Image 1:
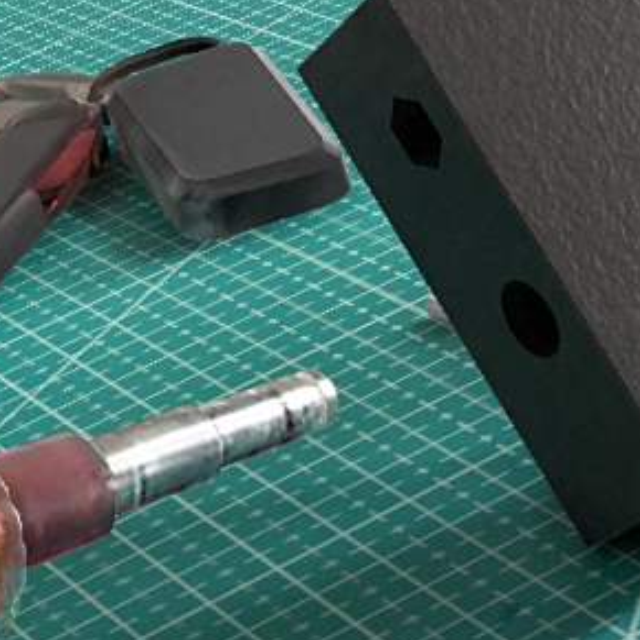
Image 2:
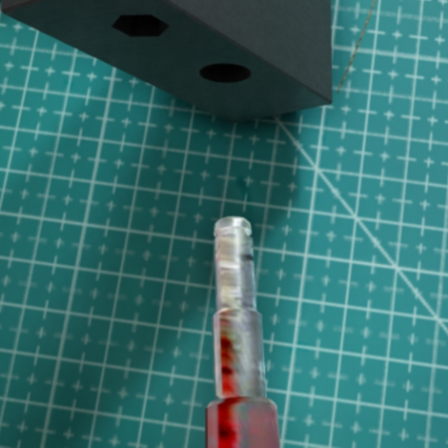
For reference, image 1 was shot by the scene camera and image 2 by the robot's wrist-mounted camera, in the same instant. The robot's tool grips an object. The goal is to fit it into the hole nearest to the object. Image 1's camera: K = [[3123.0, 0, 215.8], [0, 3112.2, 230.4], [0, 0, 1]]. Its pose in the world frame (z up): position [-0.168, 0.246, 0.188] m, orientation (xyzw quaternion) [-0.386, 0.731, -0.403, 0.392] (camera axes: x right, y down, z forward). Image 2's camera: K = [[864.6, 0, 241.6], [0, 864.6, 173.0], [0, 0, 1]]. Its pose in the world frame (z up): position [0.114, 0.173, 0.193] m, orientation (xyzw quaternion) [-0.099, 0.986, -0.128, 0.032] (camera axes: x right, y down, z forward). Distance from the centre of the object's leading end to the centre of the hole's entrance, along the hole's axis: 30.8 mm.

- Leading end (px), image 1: (323, 396)
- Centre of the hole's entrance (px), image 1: (530, 319)
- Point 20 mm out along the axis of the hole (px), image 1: (398, 394)
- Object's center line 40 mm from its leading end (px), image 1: (27, 506)
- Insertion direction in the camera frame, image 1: [0.79, -0.42, 0.45]
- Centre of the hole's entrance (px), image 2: (225, 73)
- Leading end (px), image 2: (232, 221)
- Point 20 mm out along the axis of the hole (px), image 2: (223, 172)
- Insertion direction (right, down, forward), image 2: [0.01, -0.97, 0.26]
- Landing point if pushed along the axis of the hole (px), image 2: (234, 61)
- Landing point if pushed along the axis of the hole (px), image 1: (530, 278)
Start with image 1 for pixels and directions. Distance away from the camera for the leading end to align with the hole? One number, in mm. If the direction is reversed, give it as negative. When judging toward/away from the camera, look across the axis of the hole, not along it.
5
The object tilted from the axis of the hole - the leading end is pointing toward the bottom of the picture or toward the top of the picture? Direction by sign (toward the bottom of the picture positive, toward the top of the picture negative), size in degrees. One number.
7
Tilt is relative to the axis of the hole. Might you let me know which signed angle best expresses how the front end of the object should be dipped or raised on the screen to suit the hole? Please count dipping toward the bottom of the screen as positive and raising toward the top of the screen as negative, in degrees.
-7°
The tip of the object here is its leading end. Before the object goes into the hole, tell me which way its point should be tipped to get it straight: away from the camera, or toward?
Toward
